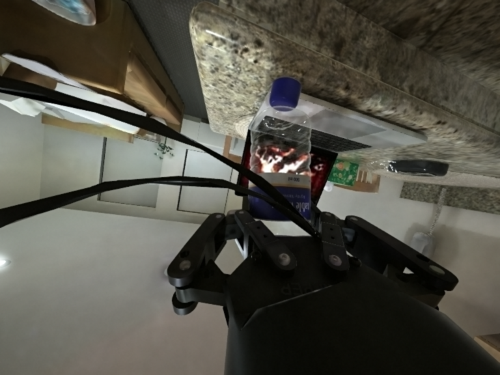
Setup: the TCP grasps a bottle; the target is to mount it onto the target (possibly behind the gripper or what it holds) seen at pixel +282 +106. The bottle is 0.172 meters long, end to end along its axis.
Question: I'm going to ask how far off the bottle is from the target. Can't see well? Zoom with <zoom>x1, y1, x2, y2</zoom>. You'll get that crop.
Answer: <zoom>230, 80, 360, 210</zoom>
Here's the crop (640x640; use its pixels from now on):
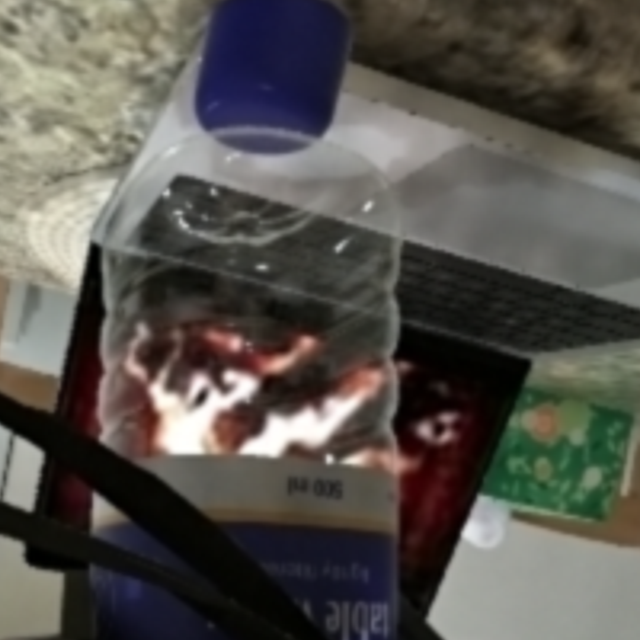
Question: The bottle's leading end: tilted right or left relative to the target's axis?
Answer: Left
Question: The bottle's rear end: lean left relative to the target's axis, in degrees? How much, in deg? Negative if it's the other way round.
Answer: -10
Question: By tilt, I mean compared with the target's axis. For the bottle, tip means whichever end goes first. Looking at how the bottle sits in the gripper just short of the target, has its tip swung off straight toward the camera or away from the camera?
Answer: Its tip has swung 9° away from the camera.
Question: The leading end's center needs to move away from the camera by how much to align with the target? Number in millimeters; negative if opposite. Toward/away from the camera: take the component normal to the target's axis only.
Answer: -5
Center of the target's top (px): (257, 130)
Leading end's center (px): (244, 195)
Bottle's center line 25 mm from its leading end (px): (241, 301)
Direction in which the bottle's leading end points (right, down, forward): [0.04, -1.00, 0.08]
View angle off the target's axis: 65°
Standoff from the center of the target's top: 12 mm
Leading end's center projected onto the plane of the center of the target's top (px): (256, 142)
